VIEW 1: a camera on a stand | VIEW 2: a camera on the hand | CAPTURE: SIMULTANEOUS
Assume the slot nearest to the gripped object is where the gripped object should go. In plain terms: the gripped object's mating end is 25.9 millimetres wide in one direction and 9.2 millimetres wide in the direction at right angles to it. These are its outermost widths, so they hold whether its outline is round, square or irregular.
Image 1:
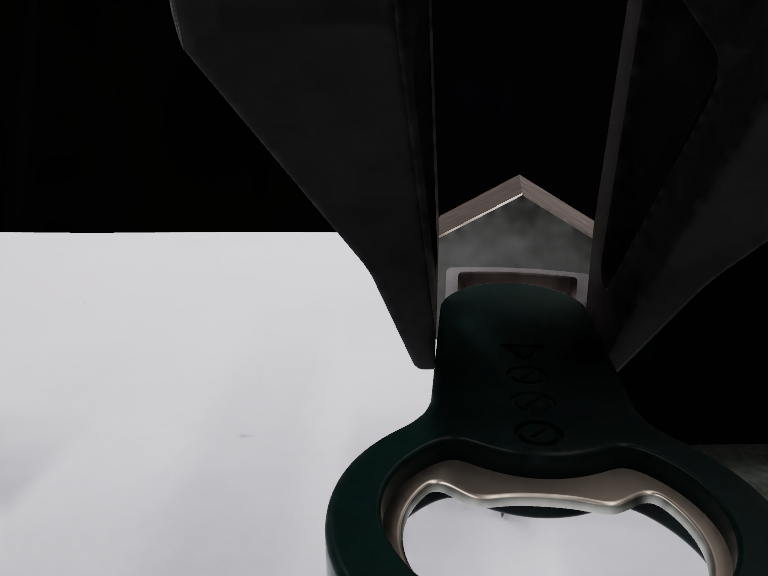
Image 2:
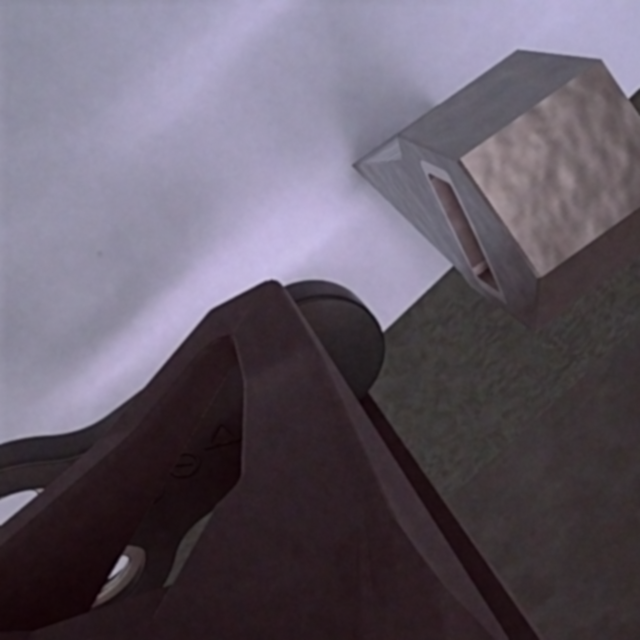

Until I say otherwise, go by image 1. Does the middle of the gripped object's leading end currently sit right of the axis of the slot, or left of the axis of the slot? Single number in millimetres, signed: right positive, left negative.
-1.6
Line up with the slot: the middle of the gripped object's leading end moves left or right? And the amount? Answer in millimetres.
1.6 mm right
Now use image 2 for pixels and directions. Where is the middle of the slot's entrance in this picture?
[464, 234]
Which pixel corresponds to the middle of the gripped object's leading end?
[369, 309]
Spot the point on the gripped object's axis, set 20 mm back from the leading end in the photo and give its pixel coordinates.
[279, 375]
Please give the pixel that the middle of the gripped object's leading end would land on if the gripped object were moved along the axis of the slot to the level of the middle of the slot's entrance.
[475, 234]
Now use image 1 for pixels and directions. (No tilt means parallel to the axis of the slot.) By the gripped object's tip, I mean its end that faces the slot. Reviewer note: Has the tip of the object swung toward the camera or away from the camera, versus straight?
The tip has swung 2° toward the camera.
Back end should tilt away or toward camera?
toward
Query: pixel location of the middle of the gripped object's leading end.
[508, 303]
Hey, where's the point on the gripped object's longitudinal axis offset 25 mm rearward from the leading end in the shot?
[516, 355]
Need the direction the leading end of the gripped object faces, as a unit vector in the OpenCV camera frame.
[0.11, -0.32, 0.94]
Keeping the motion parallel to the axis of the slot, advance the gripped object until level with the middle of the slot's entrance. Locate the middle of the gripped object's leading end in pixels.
[507, 270]
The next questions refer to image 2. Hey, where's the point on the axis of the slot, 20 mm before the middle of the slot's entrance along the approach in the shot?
[379, 295]
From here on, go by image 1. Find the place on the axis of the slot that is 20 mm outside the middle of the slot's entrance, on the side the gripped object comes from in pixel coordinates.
[518, 322]
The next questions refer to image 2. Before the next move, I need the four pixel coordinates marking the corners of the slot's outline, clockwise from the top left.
[425, 171], [451, 184], [502, 294], [475, 276]
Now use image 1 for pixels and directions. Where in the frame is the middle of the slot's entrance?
[516, 293]
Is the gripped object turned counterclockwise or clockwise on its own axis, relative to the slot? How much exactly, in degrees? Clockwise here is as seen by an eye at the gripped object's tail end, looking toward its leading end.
1° counterclockwise
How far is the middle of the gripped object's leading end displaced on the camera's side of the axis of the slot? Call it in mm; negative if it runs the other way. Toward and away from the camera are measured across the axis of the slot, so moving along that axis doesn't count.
5.4
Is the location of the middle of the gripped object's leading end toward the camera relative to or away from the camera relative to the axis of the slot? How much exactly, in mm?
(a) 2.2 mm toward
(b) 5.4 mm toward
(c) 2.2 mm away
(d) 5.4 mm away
b
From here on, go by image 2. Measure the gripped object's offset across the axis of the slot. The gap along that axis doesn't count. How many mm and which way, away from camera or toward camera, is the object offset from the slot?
5.6 mm toward the camera.
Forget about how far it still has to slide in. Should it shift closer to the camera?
No
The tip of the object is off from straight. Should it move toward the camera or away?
away
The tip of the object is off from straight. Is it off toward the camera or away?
toward
